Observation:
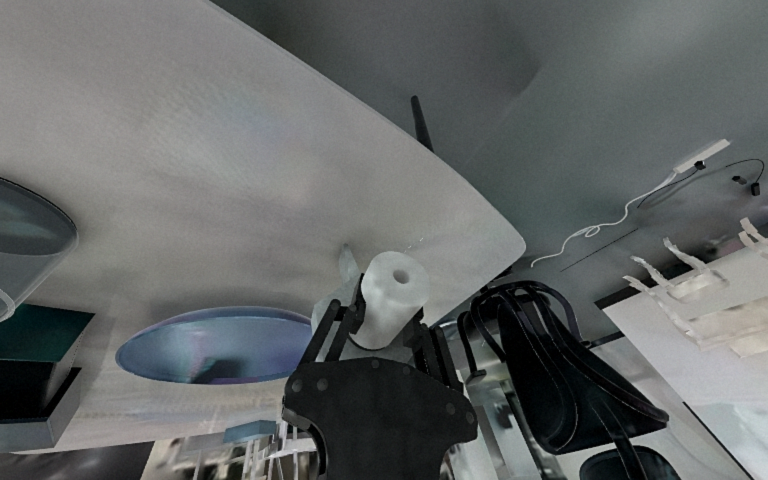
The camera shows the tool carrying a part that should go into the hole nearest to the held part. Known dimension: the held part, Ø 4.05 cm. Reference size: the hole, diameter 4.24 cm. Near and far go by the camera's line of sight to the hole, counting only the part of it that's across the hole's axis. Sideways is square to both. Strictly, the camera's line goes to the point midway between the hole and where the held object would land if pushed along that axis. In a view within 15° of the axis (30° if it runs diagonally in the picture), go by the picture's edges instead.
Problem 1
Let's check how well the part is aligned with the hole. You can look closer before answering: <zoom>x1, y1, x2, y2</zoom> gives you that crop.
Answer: <zoom>290, 250, 460, 420</zoom>
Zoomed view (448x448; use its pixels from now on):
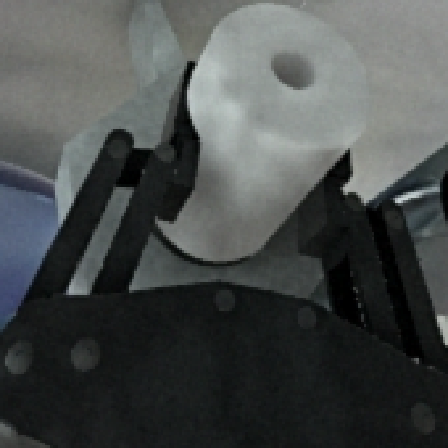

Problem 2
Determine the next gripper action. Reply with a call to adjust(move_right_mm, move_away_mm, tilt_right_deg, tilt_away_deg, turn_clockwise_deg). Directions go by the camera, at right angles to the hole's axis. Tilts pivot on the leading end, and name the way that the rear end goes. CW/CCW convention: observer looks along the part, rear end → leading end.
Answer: adjust(-0.6, 0.2, -1, -1, 0)

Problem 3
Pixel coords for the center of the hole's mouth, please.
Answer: (210, 191)

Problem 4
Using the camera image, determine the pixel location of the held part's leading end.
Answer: (213, 191)

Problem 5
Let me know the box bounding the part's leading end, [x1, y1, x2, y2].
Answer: [145, 130, 277, 263]

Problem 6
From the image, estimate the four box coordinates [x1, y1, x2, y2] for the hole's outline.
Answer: [139, 127, 278, 267]

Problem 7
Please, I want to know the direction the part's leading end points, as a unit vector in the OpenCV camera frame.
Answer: [-0.34, 0.69, 0.64]

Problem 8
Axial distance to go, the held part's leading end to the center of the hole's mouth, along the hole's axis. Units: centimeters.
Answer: 0.11 cm

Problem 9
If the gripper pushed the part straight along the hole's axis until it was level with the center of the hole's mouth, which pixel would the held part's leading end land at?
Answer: (212, 193)

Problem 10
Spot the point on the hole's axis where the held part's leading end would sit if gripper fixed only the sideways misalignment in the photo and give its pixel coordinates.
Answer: (211, 189)
